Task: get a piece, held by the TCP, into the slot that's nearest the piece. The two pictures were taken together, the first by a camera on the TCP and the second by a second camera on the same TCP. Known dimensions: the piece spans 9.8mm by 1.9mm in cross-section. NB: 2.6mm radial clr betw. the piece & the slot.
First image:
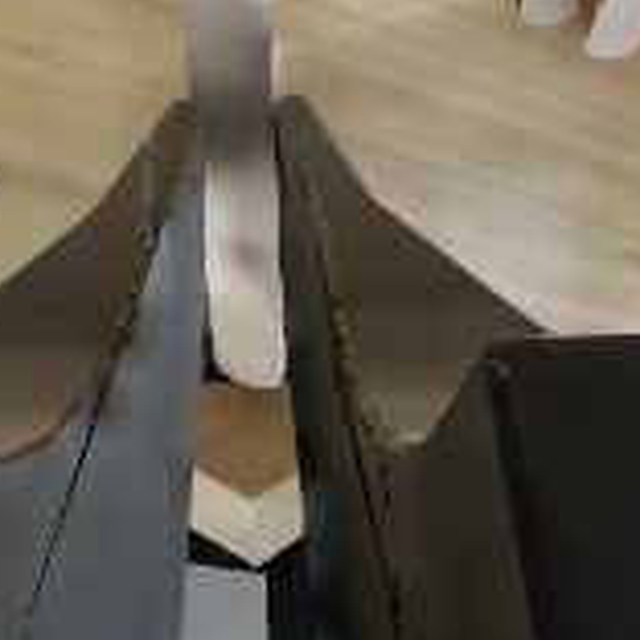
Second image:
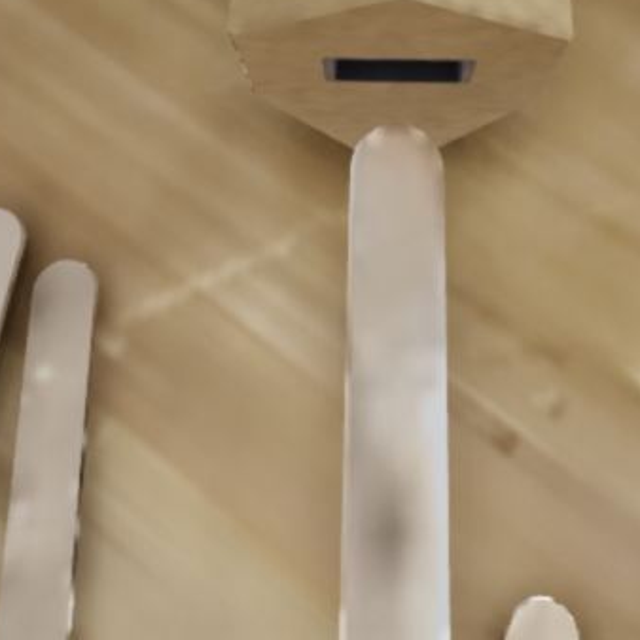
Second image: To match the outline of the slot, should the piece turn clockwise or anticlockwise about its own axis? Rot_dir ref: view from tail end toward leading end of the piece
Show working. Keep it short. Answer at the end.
Across its leading end, its midline runs from [366, 122] to [429, 128]
Matched to the slot, that would run from [364, 124] to [431, 125]
So it's rolled about 20° clockwise
So: Anticlockwise
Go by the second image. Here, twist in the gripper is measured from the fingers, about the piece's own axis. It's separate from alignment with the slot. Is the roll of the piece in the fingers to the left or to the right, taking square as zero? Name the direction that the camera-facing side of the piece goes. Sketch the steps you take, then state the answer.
Across its leading end, its midline runs from [366, 122] to [429, 128]
Square in the fingers, that would run from [364, 124] to [431, 125]
So it's rolled about 19° to the right
So: Right
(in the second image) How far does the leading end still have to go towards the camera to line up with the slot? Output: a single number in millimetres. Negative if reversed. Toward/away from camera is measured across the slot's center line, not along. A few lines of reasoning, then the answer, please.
The second image: leading end at [398, 125], slot at [398, 71]
The first image: leading end at [250, 379], slot at [250, 355]
Let g be the gap along the axis, d the offset away from the second image's camera, and s the offset to the right in the second image
s ≈ 0.0 mm
In the second image it looks 5.7 mm out along the axis: 0.94 g + 0.34 d = 5.7
In the first image it looks -3.3 mm out along the axis: 0.38 g + 0.93 d + 0.02 s = -3.3
Solving: g = 8.6 mm, d = -7.1 mm
So: -7.1
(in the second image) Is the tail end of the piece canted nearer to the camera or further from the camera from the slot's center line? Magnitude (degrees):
Further, 3°
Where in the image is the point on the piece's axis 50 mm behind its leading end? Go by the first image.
[238, 191]
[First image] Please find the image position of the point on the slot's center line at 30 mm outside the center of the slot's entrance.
[244, 265]
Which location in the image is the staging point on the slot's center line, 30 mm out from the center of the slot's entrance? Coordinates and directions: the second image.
[396, 345]
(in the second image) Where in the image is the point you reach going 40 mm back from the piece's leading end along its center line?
[395, 562]
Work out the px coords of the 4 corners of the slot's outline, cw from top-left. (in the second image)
[332, 59], [466, 61], [460, 82], [335, 80]
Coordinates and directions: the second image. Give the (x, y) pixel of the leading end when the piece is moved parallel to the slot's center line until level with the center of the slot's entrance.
[398, 49]
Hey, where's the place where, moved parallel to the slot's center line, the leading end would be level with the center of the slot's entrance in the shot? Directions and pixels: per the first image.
[252, 402]
